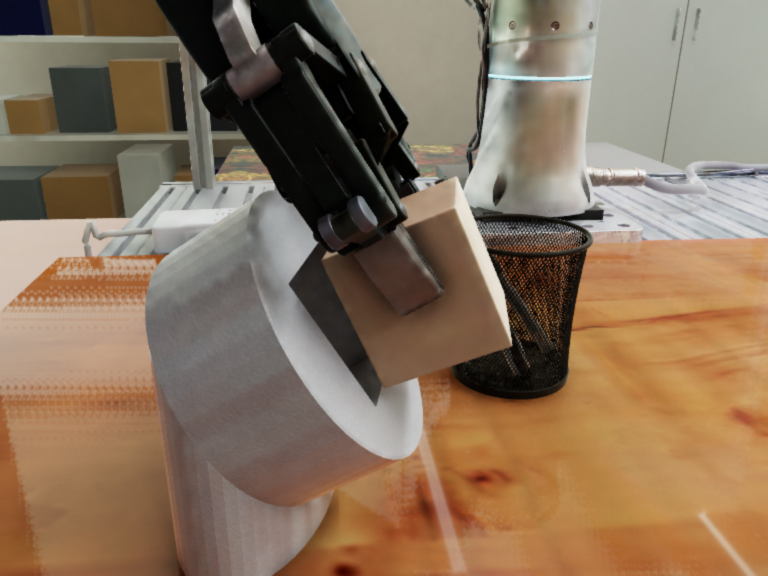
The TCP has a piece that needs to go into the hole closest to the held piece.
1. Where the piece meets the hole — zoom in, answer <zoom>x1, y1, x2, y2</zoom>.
<zoom>190, 130, 540, 480</zoom>
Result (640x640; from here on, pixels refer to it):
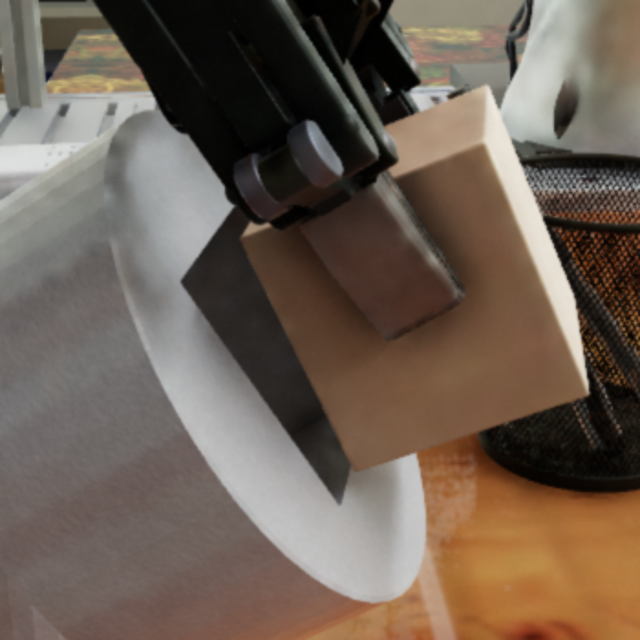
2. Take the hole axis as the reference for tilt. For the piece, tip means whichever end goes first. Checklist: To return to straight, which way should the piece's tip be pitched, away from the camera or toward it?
The tip should be pitched 3.0° away from the camera.
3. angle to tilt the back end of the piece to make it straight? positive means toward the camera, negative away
+3.0°
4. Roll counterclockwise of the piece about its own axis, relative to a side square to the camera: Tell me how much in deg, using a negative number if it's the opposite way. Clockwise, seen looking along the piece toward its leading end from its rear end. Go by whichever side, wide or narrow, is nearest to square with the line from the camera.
18.2
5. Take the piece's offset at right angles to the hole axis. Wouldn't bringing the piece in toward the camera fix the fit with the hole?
Yes
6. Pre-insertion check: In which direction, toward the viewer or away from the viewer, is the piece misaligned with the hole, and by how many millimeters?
Away from the viewer, 4.2 mm
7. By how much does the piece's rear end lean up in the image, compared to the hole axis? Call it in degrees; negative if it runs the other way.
-8.3
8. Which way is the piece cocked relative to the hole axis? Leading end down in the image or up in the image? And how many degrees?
8.3 degrees up
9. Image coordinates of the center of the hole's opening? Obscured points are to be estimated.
(286, 343)
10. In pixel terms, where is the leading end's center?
(316, 311)
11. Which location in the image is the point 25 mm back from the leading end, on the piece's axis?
(407, 277)
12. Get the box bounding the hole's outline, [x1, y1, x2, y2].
[179, 199, 369, 507]
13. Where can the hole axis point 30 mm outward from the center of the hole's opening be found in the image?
(387, 288)
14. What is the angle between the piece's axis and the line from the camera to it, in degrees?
73.6
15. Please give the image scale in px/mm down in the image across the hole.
4.0
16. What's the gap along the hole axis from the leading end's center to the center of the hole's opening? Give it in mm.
9.7 mm
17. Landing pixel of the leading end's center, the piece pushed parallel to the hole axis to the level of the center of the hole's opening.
(285, 328)
